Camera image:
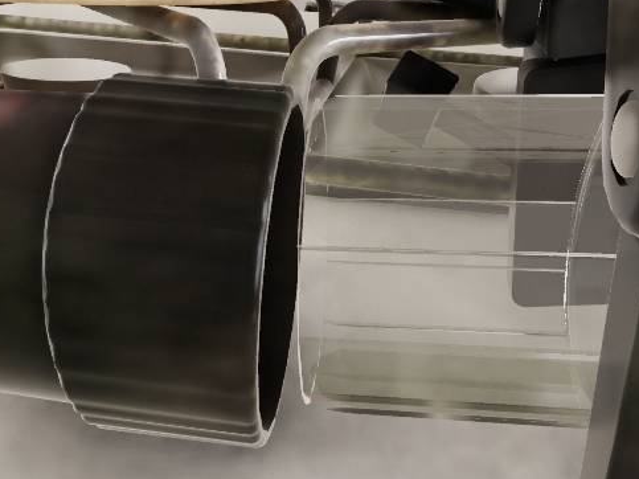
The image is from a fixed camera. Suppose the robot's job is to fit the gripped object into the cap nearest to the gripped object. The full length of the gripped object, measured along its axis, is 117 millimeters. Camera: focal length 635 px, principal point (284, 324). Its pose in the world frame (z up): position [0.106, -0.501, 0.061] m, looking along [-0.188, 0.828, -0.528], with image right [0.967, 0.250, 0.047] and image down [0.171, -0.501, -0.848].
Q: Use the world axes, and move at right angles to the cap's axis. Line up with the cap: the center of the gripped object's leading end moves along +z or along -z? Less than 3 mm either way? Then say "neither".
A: neither
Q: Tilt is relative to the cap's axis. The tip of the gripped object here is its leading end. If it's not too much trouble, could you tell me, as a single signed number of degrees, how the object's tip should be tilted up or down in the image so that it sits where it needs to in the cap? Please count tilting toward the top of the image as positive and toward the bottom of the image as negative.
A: +3.4°
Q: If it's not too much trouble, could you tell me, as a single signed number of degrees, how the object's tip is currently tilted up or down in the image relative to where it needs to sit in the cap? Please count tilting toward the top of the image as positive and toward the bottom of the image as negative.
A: -3.4°
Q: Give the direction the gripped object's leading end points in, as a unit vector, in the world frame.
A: [-0.99, -0.11, -0.07]
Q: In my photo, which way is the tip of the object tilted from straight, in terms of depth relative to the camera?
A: Away from the camera
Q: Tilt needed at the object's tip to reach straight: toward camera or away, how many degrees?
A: Toward, 1.8°
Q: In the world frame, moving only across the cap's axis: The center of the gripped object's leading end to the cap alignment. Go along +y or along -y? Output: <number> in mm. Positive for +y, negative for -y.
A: -0.4
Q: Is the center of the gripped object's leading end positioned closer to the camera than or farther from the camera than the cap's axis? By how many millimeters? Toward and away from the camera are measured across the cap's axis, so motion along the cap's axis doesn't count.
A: 0.7 mm closer
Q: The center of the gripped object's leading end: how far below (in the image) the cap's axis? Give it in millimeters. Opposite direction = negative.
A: -2.3
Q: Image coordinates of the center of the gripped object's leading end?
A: (314, 255)
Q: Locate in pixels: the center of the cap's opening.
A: (284, 271)
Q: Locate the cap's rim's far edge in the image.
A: (297, 270)
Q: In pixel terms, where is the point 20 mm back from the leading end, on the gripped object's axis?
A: (484, 261)
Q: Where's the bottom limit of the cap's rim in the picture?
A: (269, 426)
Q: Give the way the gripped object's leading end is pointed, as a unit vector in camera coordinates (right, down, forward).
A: [-0.99, -0.05, 0.13]
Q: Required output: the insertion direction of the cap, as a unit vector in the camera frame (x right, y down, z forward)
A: [-0.99, -0.10, 0.09]
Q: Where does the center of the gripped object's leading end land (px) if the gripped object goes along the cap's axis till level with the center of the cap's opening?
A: (286, 252)
